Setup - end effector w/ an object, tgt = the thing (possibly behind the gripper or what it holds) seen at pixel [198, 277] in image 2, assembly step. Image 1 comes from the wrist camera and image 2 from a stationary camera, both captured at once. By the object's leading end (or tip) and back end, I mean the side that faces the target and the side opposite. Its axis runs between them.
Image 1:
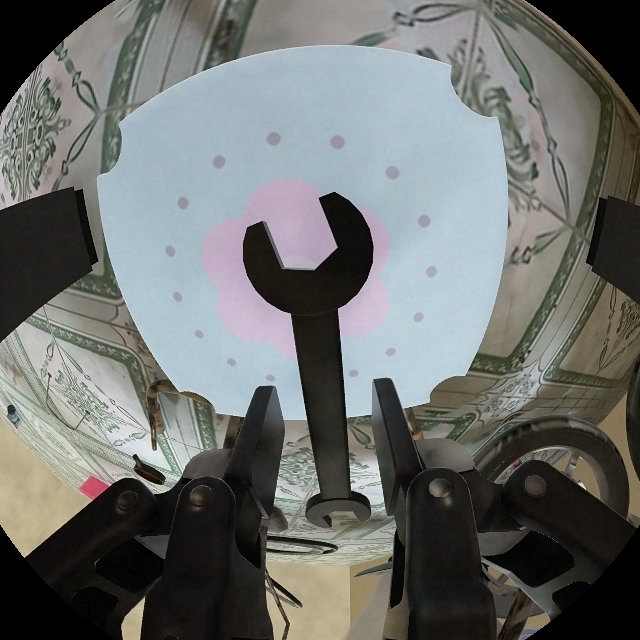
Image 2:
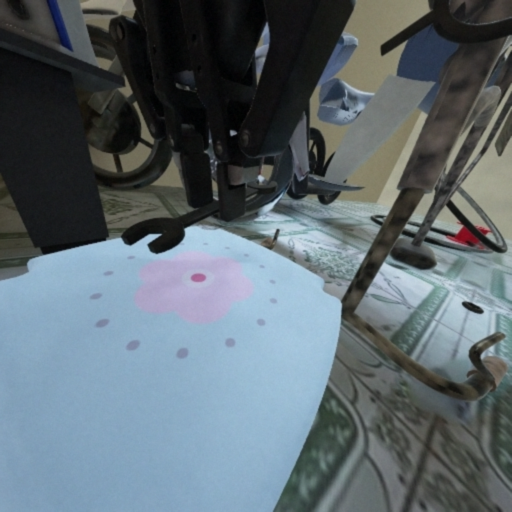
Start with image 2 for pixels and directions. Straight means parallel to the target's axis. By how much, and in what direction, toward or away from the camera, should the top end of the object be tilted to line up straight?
9° away from the camera

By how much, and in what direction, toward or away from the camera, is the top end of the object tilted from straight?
9° toward the camera

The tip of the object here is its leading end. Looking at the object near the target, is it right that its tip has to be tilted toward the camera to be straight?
Yes

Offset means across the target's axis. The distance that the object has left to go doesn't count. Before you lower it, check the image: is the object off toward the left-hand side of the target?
No

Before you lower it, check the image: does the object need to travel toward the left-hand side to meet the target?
Yes

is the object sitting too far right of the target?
yes

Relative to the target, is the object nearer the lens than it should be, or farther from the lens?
Farther

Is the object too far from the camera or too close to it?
Too far from the camera, by 29.0 mm.

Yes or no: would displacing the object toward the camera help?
Yes

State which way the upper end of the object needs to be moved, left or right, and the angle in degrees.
Right, 12 degrees

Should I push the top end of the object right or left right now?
Right

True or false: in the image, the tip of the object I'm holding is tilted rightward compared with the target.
True
